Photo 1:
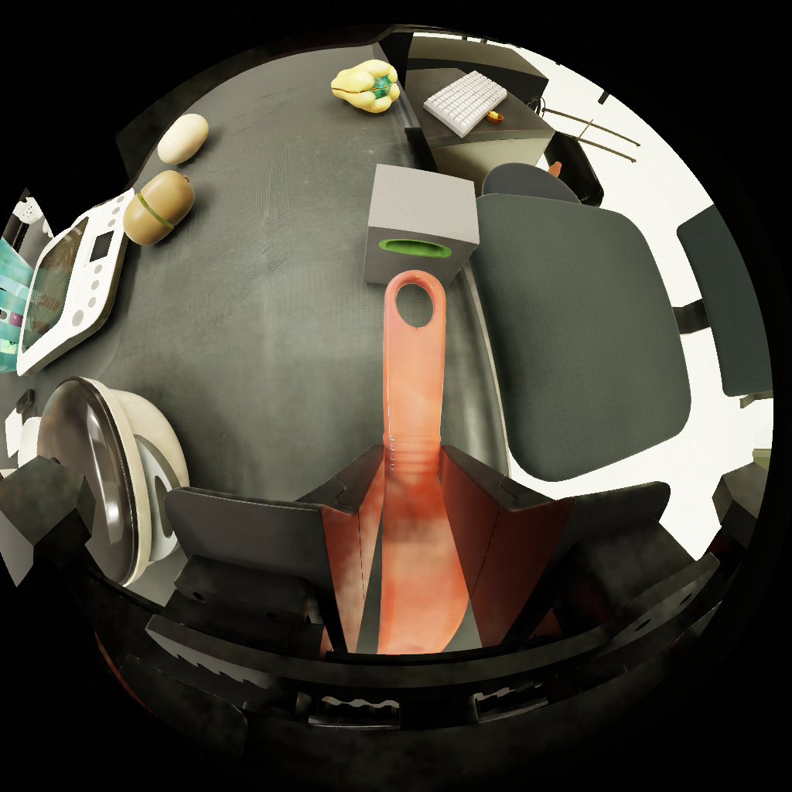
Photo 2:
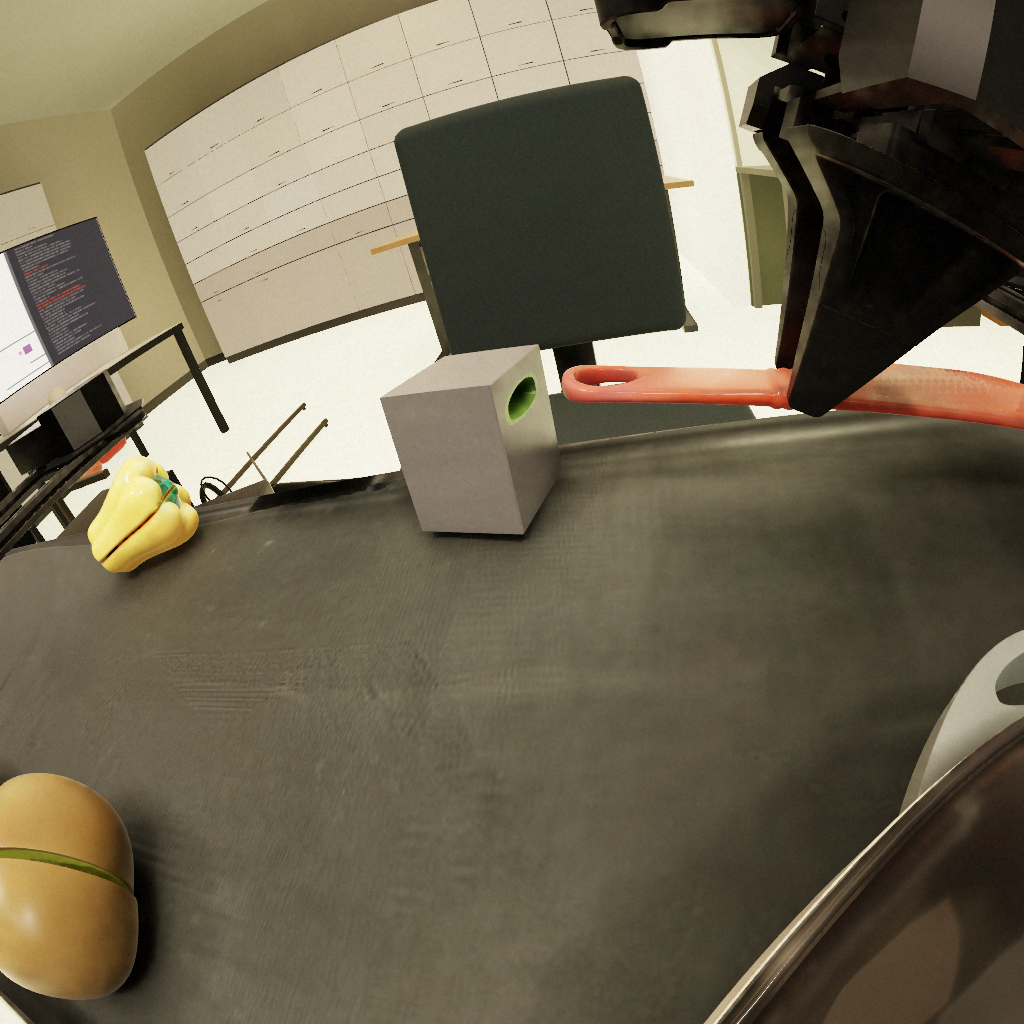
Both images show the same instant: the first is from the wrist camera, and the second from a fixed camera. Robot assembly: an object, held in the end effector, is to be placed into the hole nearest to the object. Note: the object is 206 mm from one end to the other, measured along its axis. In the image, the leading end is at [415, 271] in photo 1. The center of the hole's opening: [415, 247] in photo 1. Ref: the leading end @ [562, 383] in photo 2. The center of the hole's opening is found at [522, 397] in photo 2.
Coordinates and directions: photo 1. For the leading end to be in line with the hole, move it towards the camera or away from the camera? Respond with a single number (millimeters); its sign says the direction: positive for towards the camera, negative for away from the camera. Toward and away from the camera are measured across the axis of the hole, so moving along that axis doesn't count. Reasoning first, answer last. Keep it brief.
Photo 1: leading end at [415, 271], hole at [415, 247]
Photo 2: leading end at [562, 383], hole at [522, 397]
Let g be the gap along the axis, d the offset away from photo 1's camera, and s the offset to the right in photo 1
s ≈ 0.3 mm
In photo 1 it looks 9.9 mm out along the axis: 0.83 g + 0.56 d = 9.9
In photo 2 it looks -3.5 mm across the axis (down is positive): 0.87 d - 0.49 s = -3.5
Solving: g = 14.5 mm, d = -3.9 mm
Answer: -3.9

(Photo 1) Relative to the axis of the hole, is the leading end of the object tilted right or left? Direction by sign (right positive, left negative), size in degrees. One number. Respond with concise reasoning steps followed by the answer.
Leading end at [415, 271]
50 mm back along its center line: [417, 397]
If it were straight, that would be at [409, 396]
The difference has a component of 7.8 px right
At about 2.72 px/mm, that's 7.8 / 2.72 = 2.9 mm
Its rear end leans asin(2.9 / 50) = 3° that way, so its leading end points left
Answer: -3

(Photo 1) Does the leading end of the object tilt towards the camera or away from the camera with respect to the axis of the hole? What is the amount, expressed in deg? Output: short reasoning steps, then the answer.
If it were straight, the object would be seen about 60° from end-on
It's seen about 65° from end-on
Its rear end leans 65 - 60 = 5° away from the camera, so its leading end points towards the camera
Answer: towards, 5 degrees
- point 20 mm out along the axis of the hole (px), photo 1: [414, 287]
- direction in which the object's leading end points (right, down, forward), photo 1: [0.00, -1.00, 0.01]
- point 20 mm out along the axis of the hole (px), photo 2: [581, 393]
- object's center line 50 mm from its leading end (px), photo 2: [723, 382]
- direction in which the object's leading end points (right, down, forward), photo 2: [-0.95, -0.03, 0.31]
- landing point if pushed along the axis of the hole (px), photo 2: [519, 386]
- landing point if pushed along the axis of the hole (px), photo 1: [416, 242]

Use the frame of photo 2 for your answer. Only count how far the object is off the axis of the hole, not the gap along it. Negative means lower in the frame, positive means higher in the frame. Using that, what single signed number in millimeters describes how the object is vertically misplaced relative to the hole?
+3.5 mm

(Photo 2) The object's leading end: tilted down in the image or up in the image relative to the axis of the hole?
up
